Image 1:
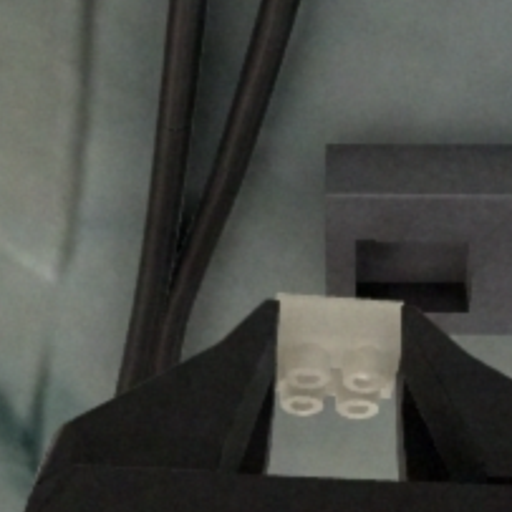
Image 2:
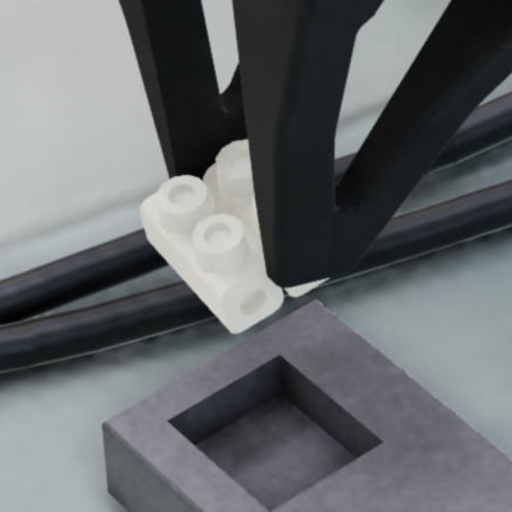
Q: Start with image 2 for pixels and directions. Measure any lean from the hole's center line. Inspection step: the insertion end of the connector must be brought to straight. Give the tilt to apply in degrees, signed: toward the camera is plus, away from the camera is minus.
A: 6°
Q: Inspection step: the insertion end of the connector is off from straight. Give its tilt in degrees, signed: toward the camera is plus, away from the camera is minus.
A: -6°
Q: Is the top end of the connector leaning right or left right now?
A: Left
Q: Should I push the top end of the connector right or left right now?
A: Right
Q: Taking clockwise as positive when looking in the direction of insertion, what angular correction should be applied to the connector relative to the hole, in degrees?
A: -7°
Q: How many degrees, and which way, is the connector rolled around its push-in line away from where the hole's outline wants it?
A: 7° clockwise.
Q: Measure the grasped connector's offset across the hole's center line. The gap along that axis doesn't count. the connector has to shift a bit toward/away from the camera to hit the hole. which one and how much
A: toward, 18.7 mm
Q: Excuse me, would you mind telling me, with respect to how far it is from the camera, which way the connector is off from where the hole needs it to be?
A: Too far from the camera
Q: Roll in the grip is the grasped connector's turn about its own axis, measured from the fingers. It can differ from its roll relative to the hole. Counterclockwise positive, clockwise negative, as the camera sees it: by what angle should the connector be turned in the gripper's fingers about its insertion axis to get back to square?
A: 4°
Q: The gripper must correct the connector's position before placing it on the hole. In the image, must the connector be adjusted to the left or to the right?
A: To the right
